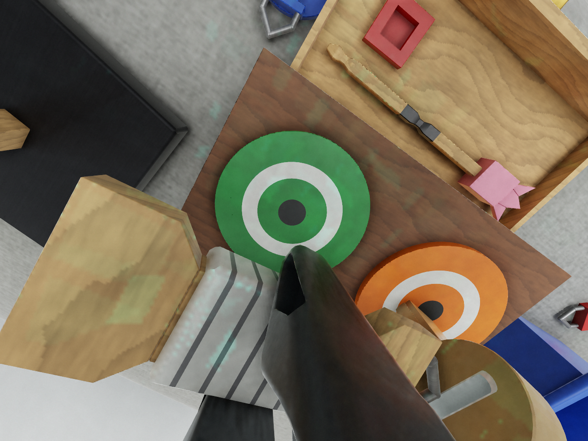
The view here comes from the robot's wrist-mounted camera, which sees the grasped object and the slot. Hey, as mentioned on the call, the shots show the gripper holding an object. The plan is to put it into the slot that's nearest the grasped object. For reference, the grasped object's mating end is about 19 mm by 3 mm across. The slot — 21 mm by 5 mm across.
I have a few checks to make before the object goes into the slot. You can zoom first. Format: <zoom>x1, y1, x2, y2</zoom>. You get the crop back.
<zoom>380, 271, 550, 441</zoom>
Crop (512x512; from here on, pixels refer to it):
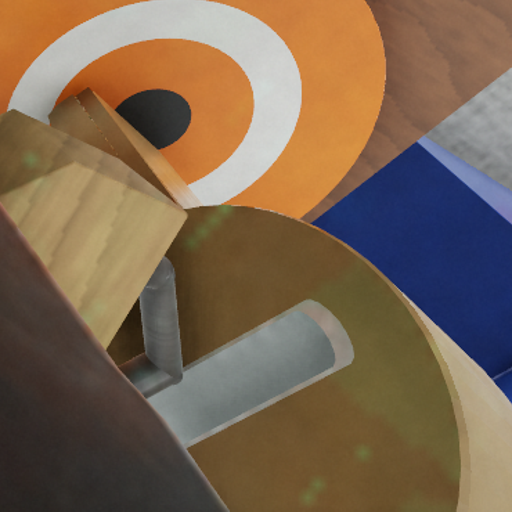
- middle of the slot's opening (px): (221, 387)
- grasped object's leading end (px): (174, 368)
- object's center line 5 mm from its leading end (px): (140, 356)
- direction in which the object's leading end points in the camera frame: [0.82, 0.45, 0.35]
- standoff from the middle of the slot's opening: 0.0023 m
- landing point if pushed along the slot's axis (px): (188, 379)
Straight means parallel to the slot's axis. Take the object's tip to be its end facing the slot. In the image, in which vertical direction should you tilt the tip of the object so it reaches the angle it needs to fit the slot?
Down
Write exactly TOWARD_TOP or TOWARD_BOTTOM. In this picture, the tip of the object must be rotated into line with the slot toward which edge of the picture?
TOWARD_BOTTOM
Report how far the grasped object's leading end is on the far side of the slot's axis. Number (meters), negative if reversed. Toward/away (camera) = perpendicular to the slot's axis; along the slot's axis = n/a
+0.0027
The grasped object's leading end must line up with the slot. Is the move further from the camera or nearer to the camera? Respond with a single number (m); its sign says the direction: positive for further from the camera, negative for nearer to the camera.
-0.0027
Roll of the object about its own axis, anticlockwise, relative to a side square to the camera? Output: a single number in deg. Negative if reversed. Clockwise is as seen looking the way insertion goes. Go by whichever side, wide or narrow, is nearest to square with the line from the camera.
-29
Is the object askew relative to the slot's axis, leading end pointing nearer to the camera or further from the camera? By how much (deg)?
4 deg further
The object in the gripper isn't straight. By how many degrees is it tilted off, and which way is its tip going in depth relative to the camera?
4°, tip away from the camera
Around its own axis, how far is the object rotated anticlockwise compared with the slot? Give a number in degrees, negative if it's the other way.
+19
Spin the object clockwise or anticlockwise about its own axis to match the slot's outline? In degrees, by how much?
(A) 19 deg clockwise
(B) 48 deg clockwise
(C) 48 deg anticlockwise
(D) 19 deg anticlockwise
A
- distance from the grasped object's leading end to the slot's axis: 0.0030 m
